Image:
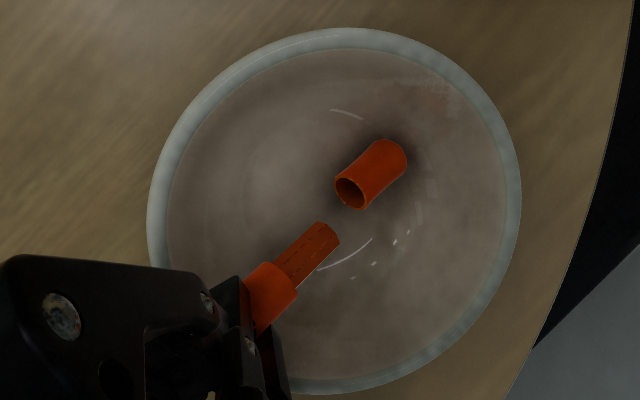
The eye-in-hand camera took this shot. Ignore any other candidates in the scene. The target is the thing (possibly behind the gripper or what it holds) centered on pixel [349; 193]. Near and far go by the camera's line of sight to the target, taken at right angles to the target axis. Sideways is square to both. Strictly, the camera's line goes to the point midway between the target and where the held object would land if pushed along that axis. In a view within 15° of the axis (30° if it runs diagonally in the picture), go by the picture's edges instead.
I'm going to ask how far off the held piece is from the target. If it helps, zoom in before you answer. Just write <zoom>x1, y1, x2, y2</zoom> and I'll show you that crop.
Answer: <zoom>240, 140, 440, 340</zoom>
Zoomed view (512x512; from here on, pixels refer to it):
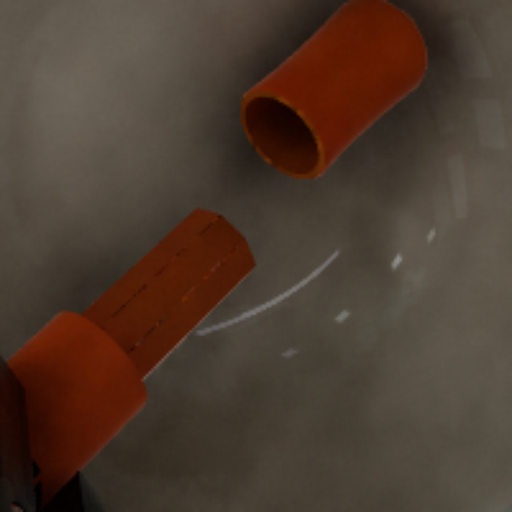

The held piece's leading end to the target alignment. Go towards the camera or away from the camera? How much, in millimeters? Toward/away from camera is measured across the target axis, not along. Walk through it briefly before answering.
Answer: Leading end at [221, 242], target at [281, 135]
Gap along the axis ≈ 18.1 mm
Pushed straight in, it lands at [293, 174]
Its miss has a component of 17.4 px away from the camera
Scale that way ≈ 3.41 px/mm
Offset = 17.4 / 3.41 = 5.1 mm
So: 5.1 mm towards

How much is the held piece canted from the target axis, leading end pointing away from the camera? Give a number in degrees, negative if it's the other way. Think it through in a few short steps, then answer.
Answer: If it were straight, the held piece would be seen about 62° from end-on
It's seen about 62° from end-on
Its tail end leans 62 - 62 = 0°
So: 0

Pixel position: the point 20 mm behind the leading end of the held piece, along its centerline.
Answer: [134, 327]
